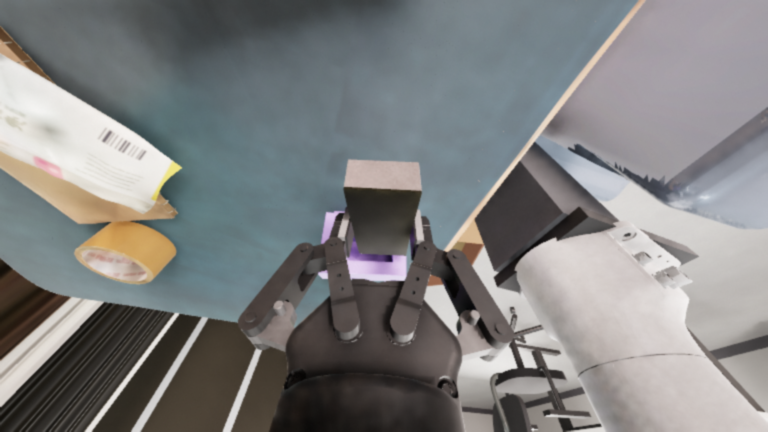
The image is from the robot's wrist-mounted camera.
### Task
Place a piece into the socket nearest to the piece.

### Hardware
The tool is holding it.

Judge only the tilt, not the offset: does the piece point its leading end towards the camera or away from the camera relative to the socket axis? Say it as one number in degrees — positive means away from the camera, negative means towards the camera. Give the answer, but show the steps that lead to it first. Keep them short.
Leading end at [383, 243]
50 mm back along its center line: [383, 220]
If it were straight, that would be at [384, 223]
The difference has a component of 2.4 px away from the camera
At about 1.07 px/mm, that's 2.4 / 1.07 = 2.2 mm
Its back end leans asin(2.2 / 50) = 3° that way, so its leading end points towards the camera
=> -3
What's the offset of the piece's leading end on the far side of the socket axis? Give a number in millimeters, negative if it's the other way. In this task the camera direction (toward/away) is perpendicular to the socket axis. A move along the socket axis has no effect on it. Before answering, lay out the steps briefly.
Leading end at [383, 243], socket at [369, 248]
Gap along the axis ≈ 8.2 mm
Pushed straight in, it lands at [383, 246]
Its miss has a component of 1.9 px away from the camera
Scale that way ≈ 0.89 px/mm
Offset = 1.9 / 0.89 = 2.1 mm
=> +2.1
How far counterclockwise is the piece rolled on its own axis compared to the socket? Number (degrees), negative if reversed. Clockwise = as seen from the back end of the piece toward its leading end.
-1
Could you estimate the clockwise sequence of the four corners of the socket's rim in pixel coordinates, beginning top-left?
[347, 235], [393, 237], [392, 262], [344, 260]
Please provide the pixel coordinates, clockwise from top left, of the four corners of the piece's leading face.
[361, 231], [406, 233], [406, 256], [359, 253]
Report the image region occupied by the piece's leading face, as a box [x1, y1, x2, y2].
[359, 231, 406, 256]
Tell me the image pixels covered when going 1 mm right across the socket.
0.9
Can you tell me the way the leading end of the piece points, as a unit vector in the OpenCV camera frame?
[0.00, 0.49, 0.87]
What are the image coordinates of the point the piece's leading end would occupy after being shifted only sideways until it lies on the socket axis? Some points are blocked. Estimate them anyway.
[369, 246]
